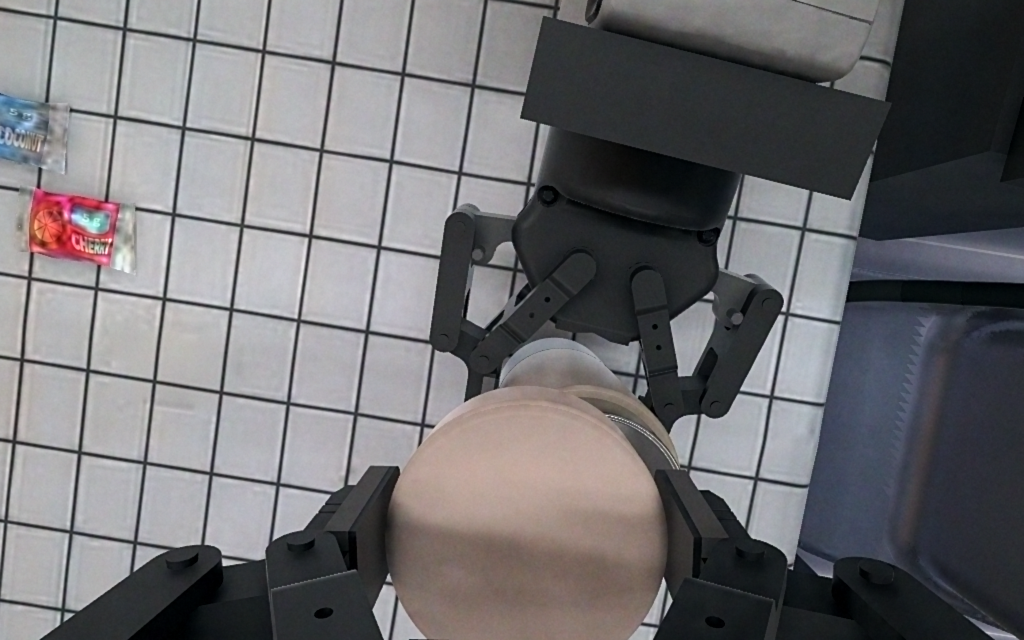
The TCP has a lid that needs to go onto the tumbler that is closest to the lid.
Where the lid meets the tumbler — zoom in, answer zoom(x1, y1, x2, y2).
zoom(290, 20, 910, 640)
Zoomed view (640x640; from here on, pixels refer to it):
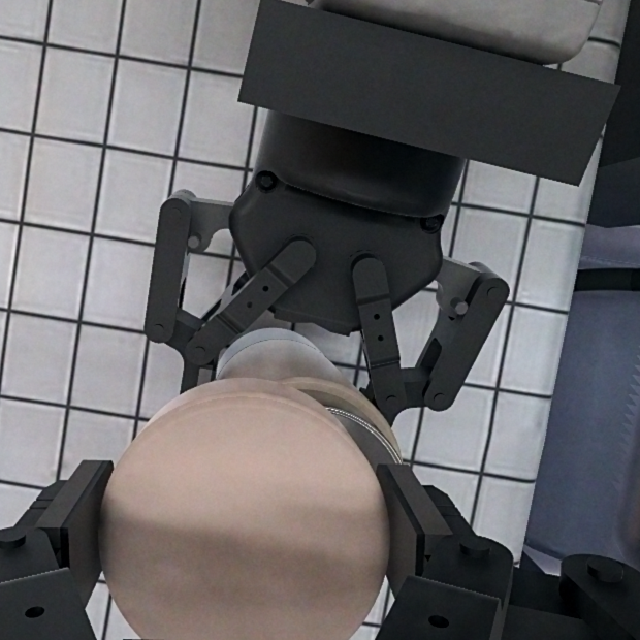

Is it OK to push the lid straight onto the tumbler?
No. Tilt the lid's rear end 3.0° away from the camera, pivoting on its leading end. Move the lid 16.7 mm right and 8.8 mm away from the camera. Then push it straight on.
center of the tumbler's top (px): (308, 504)
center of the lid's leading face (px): (244, 501)
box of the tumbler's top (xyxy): [206, 404, 412, 604]
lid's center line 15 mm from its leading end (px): (243, 522)
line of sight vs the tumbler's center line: 22.5°
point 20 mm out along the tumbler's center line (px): (318, 536)
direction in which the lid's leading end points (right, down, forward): [0.03, -0.02, 1.00]
